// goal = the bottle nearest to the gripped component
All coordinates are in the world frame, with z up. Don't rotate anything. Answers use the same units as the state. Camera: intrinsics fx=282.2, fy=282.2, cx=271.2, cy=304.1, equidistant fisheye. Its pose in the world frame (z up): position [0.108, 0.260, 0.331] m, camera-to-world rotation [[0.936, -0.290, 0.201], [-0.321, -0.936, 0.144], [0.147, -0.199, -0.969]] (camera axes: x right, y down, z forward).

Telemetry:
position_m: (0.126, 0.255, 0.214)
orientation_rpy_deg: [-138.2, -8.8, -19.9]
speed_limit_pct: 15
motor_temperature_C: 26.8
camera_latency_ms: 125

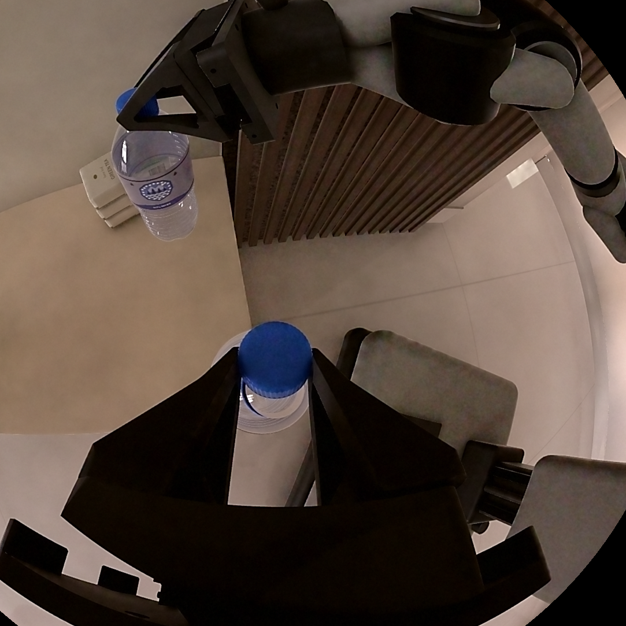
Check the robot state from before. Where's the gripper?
(0.126, 0.255, 0.214)
